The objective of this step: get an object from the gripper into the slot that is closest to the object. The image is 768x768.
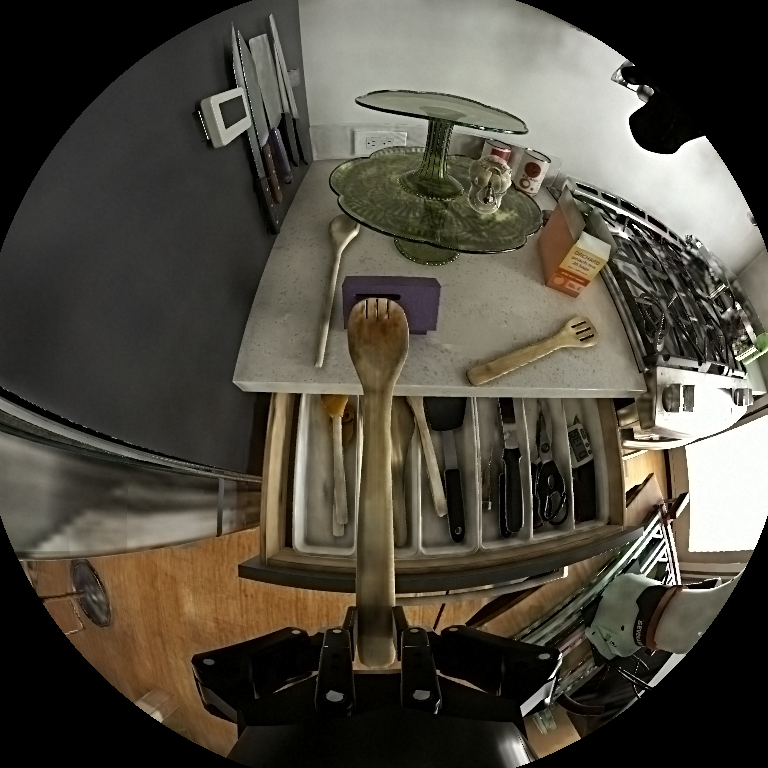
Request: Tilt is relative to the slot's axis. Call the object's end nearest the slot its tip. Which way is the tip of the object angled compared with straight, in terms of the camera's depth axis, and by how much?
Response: Toward the camera, 22°
